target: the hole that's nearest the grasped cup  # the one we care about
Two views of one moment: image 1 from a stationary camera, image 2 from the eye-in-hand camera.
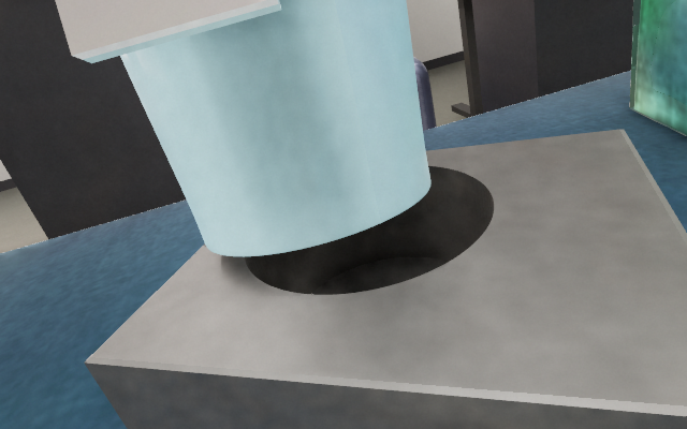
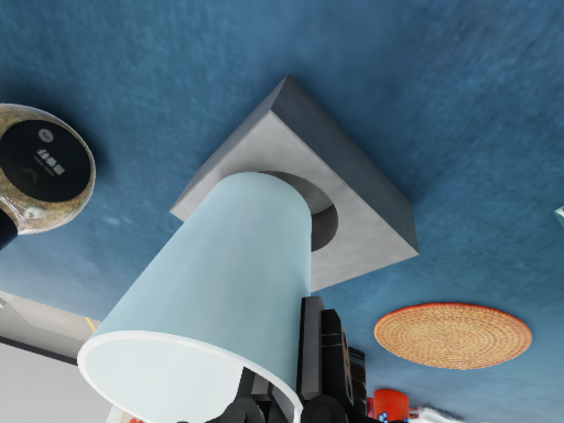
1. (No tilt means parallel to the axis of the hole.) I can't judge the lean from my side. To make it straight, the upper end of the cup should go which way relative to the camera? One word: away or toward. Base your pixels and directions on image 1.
toward
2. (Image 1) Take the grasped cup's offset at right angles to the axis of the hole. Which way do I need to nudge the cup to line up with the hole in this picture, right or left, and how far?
Right, 12.5 mm
